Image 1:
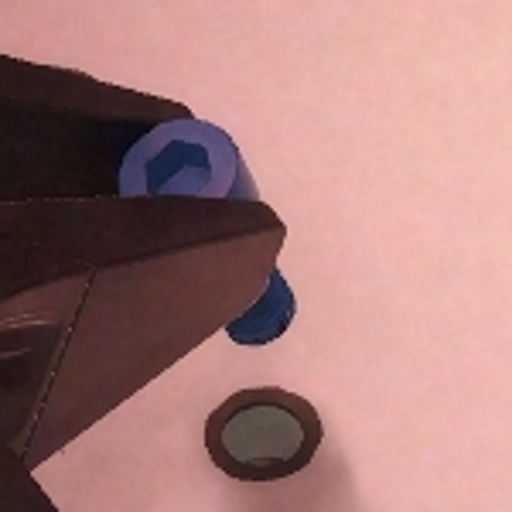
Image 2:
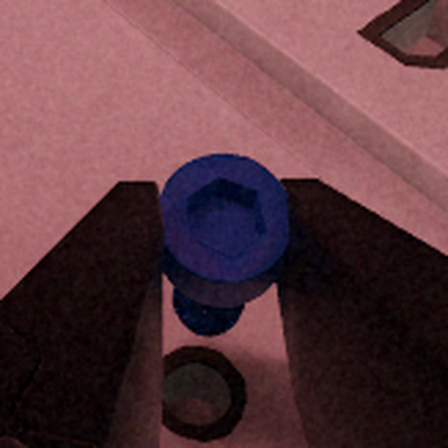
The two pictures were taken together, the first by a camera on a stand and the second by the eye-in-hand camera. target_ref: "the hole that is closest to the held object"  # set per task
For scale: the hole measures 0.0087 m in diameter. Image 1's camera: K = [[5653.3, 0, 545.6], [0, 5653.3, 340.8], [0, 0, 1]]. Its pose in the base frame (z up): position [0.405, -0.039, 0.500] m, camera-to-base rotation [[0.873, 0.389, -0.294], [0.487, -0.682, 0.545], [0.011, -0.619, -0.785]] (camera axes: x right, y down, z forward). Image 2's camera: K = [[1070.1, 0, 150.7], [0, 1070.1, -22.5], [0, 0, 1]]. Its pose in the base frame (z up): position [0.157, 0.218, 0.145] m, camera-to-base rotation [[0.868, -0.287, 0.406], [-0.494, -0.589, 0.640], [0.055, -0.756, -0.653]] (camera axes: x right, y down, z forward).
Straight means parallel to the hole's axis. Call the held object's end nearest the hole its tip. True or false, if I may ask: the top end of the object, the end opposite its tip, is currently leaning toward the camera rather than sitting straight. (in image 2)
True
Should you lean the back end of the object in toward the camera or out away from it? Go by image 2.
away
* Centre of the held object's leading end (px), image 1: (259, 313)
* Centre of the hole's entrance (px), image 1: (262, 433)
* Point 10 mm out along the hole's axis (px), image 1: (260, 376)
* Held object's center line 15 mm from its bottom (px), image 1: (216, 239)
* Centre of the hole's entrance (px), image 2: (197, 391)
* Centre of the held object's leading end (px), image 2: (207, 300)
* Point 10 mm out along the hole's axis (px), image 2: (203, 350)
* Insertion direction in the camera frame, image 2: [-0.06, 0.76, 0.65]
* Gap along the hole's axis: 19.9 mm
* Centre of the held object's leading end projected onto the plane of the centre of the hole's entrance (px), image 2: (193, 387)
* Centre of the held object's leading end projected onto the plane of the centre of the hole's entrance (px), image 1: (265, 428)
